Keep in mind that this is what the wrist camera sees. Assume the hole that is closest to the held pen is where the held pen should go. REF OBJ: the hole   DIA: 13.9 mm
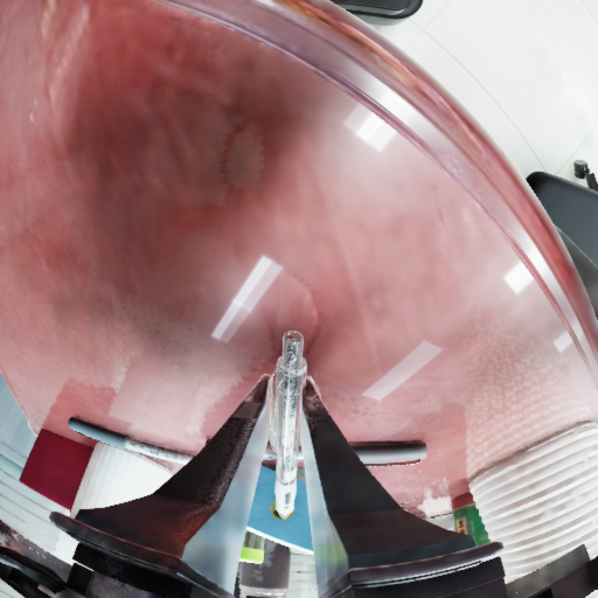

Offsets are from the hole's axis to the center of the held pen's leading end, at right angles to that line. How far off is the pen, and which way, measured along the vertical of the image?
7 mm toward the bottom
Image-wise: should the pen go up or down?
Up
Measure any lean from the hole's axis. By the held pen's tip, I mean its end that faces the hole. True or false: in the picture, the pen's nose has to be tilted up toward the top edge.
True
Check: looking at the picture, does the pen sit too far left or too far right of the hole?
Too far right
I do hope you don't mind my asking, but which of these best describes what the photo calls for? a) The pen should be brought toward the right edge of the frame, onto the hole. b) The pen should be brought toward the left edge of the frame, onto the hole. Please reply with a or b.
b
